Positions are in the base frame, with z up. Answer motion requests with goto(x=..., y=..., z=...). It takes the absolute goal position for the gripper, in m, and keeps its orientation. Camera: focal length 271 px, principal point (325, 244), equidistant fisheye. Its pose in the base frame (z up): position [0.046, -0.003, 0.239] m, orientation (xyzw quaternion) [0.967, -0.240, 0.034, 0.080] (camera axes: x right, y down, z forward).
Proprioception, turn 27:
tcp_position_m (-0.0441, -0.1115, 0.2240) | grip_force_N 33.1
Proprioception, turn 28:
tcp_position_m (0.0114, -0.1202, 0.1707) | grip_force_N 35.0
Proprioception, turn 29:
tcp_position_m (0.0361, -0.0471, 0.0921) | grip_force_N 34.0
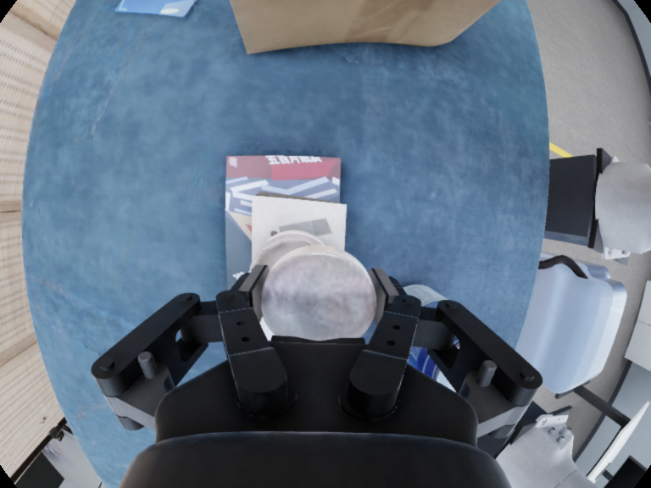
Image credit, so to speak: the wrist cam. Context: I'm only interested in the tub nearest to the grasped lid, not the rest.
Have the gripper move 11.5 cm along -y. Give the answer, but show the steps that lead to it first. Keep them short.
Now at (0.0361, -0.0471, 0.0921)
Move by (0.0000, -0.1150, 0.0000)
x: 0.0361 + 0.0000 = 0.0361
y: -0.0471 - 0.1150 = -0.1621
z: 0.0921 + 0.0000 = 0.0921
Answer: goto(x=0.0361, y=-0.1621, z=0.0921)

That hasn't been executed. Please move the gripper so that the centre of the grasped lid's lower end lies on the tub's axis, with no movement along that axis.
goto(x=0.0252, y=-0.0384, z=0.0921)

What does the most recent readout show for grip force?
34.0 N
